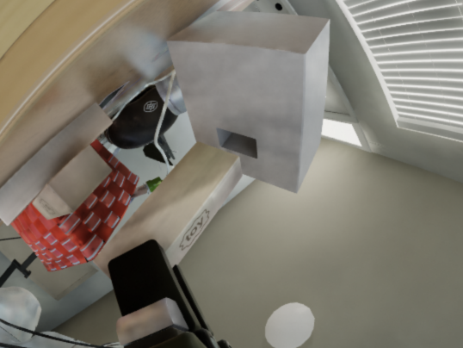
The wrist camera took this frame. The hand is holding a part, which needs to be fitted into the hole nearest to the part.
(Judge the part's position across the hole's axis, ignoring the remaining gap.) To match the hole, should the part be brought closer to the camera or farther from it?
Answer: Farther
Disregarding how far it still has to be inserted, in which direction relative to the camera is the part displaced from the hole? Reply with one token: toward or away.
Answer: toward
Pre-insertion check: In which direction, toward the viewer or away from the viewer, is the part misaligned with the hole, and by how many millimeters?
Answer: Toward the viewer, 9 mm
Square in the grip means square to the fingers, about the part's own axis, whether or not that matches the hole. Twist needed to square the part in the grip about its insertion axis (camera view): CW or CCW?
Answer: CCW
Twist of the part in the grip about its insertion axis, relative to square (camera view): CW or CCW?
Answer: CW
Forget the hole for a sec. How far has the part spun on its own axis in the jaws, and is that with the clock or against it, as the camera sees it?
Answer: 5 degrees with the clock
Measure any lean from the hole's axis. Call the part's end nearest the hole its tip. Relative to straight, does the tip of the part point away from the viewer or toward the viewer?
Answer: toward
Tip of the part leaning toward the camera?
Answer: Yes
